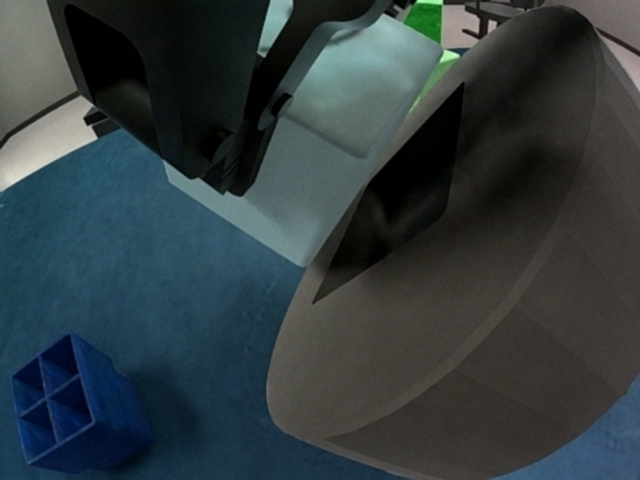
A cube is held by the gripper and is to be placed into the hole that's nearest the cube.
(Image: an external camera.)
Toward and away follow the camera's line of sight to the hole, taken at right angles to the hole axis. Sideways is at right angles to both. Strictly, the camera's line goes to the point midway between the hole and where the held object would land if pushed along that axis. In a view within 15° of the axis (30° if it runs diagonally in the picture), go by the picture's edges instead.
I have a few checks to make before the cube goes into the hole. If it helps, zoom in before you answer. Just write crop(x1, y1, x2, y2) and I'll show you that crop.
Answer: crop(190, 10, 580, 400)
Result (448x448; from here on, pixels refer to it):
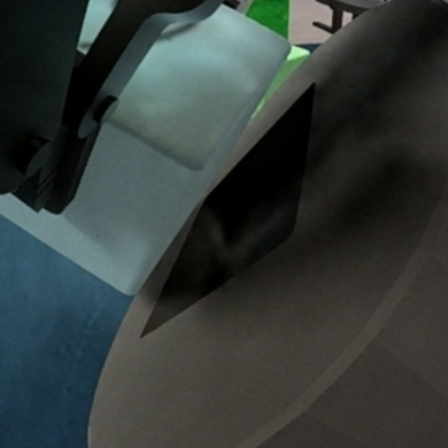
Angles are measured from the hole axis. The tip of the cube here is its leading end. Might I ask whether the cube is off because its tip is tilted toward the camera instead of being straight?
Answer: Yes
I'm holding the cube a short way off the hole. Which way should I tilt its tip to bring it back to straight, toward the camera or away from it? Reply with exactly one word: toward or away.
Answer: away
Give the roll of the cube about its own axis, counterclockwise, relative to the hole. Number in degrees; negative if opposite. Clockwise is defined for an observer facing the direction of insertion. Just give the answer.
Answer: -7
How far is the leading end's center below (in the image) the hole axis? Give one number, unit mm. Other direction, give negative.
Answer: -6
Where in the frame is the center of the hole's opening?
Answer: [230, 209]
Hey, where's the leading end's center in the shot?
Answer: [213, 173]
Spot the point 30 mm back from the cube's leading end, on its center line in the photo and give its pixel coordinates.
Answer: [131, 123]
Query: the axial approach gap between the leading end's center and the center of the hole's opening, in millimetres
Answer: 10 mm
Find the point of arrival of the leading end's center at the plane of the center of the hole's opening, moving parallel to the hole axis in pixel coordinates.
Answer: [240, 192]
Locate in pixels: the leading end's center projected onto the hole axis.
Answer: [202, 190]
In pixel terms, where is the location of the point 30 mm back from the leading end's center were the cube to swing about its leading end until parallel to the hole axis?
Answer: [130, 118]
